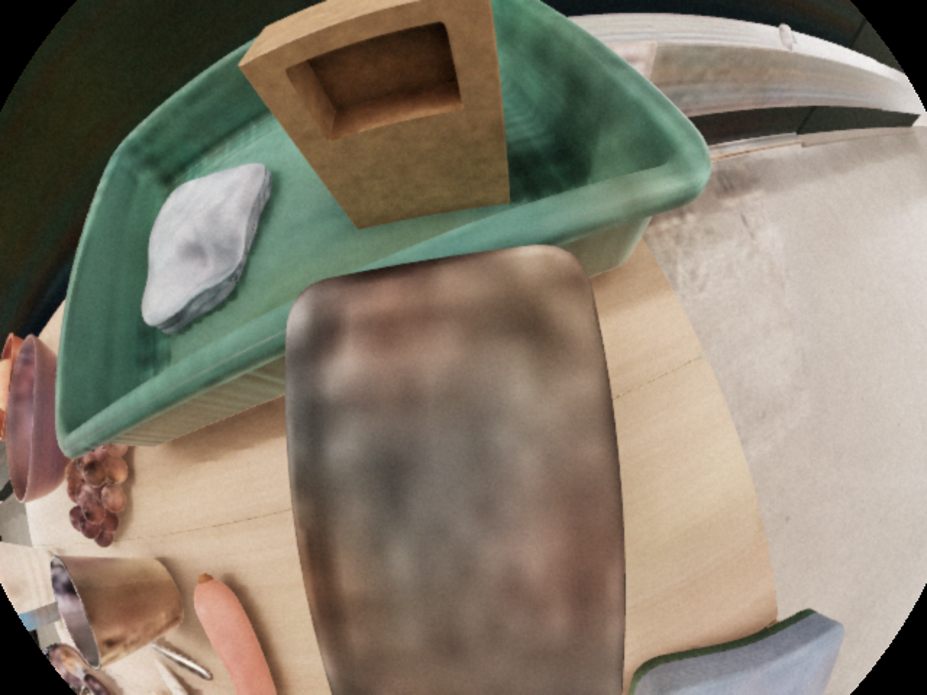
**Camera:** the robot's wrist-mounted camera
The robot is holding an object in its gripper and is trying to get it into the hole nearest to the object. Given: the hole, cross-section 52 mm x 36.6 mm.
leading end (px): (442, 295)
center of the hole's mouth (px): (376, 85)
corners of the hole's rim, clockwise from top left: (282, 69), (444, 20), (463, 109), (327, 141)
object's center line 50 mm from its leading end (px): (468, 555)
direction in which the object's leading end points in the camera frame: [-0.10, -0.96, 0.26]
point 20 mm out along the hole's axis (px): (371, 119)
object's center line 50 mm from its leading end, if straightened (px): (462, 556)
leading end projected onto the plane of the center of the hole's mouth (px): (430, 76)
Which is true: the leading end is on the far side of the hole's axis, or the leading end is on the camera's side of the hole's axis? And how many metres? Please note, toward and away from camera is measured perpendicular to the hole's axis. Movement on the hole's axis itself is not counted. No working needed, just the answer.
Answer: camera's side, 0.0039 m
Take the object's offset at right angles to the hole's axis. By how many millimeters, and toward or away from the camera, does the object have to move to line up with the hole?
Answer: 3.9 mm away from the camera.
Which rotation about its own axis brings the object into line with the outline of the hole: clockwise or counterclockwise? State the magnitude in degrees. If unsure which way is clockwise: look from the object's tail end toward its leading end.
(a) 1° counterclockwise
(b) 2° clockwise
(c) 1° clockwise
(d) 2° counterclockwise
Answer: d
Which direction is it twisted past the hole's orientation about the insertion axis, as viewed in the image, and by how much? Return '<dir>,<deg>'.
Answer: clockwise,2
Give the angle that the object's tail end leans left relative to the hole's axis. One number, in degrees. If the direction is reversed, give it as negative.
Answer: -1
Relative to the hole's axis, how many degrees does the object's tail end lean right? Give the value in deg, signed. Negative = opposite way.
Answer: 1
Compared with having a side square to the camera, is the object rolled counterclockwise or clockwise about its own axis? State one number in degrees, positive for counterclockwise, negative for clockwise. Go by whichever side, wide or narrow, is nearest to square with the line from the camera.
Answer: 8
